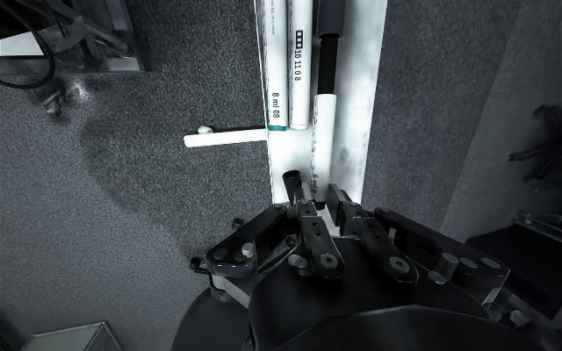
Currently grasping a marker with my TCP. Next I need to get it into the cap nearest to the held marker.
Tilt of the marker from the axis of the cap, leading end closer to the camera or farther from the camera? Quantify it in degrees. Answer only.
8° farther

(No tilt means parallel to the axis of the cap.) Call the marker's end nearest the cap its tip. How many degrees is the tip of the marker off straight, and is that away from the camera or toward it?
8°, away from the camera

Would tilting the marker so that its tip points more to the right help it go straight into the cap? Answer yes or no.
yes

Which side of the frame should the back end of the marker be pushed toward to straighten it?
Left

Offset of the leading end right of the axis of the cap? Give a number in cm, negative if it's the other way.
0.03
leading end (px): [329, 41]
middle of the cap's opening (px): [329, 35]
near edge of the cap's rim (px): [329, 32]
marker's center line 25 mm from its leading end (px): [326, 77]
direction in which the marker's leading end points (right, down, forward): [0.02, -0.97, -0.24]
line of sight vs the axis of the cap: 74°
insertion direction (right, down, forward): [0.02, -0.93, -0.38]
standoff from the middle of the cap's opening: 0.42 cm
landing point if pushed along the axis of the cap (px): [329, 34]
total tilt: 8°
